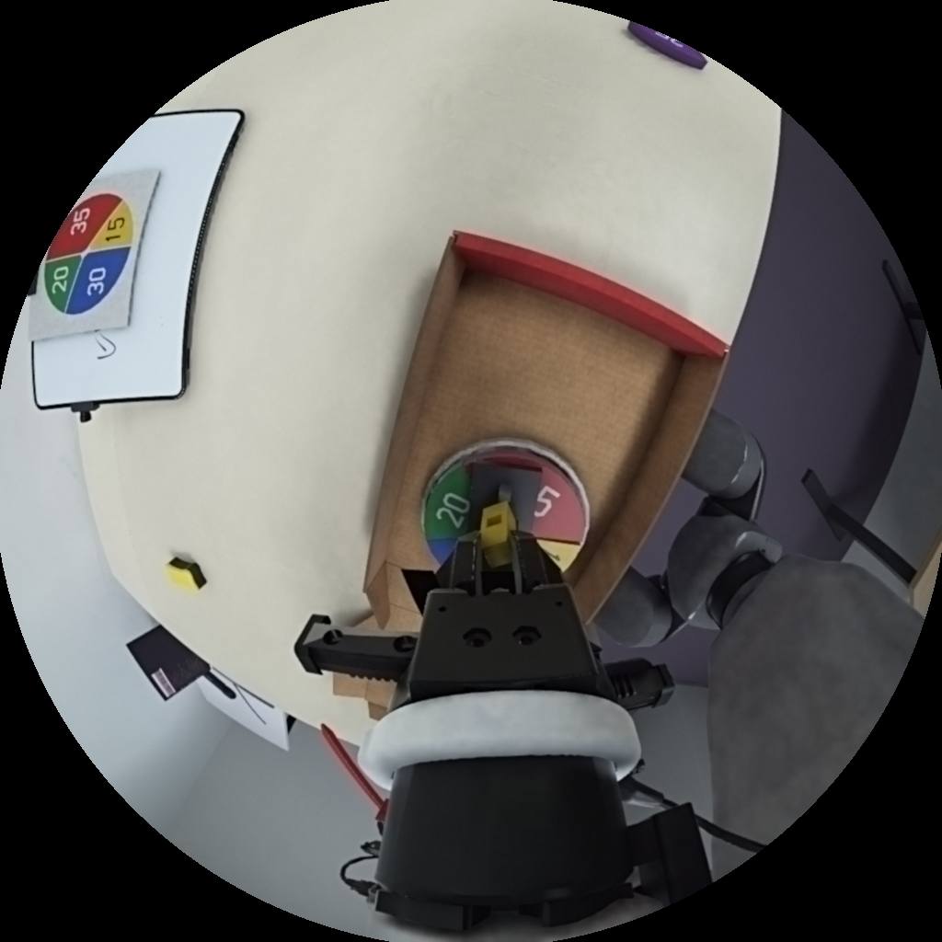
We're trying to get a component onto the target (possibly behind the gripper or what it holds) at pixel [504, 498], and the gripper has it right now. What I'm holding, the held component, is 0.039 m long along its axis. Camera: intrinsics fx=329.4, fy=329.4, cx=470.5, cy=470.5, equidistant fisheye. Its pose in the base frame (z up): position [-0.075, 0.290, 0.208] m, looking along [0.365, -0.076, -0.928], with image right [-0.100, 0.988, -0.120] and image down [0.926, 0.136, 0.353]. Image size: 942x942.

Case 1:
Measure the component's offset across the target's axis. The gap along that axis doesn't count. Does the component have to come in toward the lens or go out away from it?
in
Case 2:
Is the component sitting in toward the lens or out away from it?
out
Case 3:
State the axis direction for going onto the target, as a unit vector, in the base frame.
[0.00, 0.00, -1.00]
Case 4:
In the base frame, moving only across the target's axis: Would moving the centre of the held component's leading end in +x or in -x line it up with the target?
-x
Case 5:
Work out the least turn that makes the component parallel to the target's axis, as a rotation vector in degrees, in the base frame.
[2, 1, 0]
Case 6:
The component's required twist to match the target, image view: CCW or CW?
CW
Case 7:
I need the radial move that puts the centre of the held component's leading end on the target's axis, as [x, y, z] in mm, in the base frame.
[-9.4, 1.5, 0.0]
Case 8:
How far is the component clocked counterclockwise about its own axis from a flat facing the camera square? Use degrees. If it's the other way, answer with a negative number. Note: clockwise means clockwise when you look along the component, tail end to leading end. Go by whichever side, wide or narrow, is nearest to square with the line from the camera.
23
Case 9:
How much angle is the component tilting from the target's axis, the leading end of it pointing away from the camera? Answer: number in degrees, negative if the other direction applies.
1
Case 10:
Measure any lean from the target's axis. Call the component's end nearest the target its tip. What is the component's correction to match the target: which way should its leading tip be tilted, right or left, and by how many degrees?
Right, 2 degrees
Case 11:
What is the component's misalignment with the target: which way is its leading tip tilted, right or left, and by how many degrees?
Left, 2 degrees
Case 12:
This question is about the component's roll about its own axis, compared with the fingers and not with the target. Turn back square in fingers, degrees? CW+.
+20°
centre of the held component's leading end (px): (499, 515)
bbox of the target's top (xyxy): [498, 492, 510, 503]
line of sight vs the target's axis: 25°
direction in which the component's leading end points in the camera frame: [0.09, -0.35, 0.93]
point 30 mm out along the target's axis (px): (503, 525)
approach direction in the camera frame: [0.12, -0.35, 0.93]
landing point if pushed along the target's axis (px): (499, 512)
